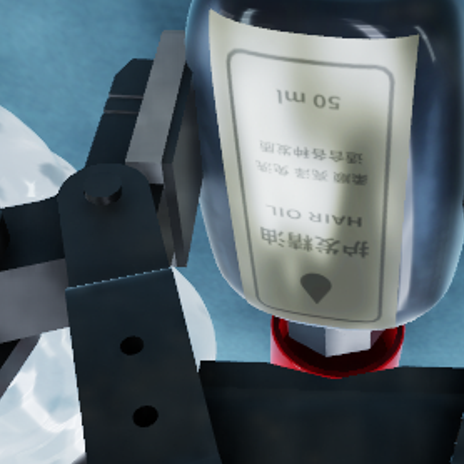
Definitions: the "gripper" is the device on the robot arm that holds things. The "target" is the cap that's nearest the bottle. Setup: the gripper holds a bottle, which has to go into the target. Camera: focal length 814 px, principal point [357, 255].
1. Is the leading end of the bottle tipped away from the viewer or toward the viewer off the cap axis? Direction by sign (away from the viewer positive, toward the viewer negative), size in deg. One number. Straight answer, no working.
1.6
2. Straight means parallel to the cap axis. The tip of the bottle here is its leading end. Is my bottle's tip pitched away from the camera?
Yes.
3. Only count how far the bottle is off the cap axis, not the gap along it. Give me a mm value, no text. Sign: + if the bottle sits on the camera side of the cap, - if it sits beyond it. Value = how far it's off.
-1.8
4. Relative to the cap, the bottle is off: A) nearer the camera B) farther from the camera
B
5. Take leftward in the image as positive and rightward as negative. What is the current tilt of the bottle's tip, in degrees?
-4.2°
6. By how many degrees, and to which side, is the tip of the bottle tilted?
4.2° to the right
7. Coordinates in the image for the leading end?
[337, 310]
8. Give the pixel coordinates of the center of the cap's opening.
[338, 322]
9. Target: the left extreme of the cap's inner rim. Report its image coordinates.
[279, 316]
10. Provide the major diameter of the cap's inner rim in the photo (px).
117 px
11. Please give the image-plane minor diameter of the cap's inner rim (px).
92 px
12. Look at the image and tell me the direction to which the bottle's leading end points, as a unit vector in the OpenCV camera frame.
[-0.01, 0.65, 0.76]
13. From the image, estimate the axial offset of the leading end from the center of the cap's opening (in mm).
2.2 mm
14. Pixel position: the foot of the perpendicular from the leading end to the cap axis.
[339, 316]
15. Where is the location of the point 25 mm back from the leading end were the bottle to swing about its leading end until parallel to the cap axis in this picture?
[345, 237]
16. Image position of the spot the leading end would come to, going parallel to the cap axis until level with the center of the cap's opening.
[336, 316]
